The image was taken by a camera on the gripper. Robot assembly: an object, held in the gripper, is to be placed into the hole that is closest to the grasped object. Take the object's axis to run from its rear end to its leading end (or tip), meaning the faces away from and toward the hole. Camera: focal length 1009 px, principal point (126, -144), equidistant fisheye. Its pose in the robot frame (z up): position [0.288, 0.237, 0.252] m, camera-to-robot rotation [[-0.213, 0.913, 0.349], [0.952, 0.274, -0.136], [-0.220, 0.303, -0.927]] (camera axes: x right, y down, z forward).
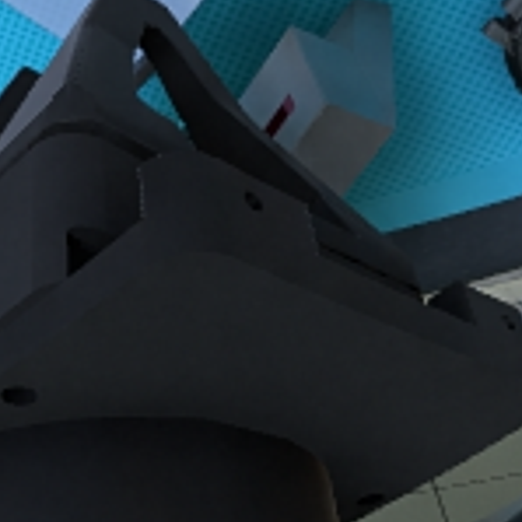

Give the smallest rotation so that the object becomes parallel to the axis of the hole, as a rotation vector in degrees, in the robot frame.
[-5, 4, 8]

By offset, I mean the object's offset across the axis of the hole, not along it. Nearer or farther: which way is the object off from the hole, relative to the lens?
Nearer

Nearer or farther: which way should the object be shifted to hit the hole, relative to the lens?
Farther

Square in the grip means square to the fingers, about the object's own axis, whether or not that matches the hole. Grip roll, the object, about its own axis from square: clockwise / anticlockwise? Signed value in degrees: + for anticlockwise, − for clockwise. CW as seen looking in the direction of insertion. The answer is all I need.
+5

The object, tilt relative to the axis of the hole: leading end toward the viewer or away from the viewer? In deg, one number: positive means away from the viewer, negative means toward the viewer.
0

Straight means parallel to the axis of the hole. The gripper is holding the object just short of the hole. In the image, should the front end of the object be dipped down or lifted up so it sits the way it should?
up

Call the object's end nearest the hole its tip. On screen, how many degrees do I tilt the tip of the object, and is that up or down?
10°, up

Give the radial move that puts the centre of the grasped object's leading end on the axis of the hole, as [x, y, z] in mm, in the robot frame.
[10.7, -6.6, -9.9]

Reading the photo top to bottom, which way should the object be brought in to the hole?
Toward the bottom

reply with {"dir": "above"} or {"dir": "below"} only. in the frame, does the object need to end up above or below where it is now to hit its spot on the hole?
{"dir": "below"}
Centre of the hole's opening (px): (253, 153)
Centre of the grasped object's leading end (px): (157, 99)
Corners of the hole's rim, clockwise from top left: (283, 103), (288, 115), (224, 202), (220, 189)
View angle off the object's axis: 69 deg
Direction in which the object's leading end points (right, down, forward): [0.79, 0.57, 0.20]
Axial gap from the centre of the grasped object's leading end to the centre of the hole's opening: 33.3 mm
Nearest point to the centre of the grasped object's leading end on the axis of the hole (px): (125, 106)
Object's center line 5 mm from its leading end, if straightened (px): (136, 90)
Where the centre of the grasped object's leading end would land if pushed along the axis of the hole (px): (291, 149)
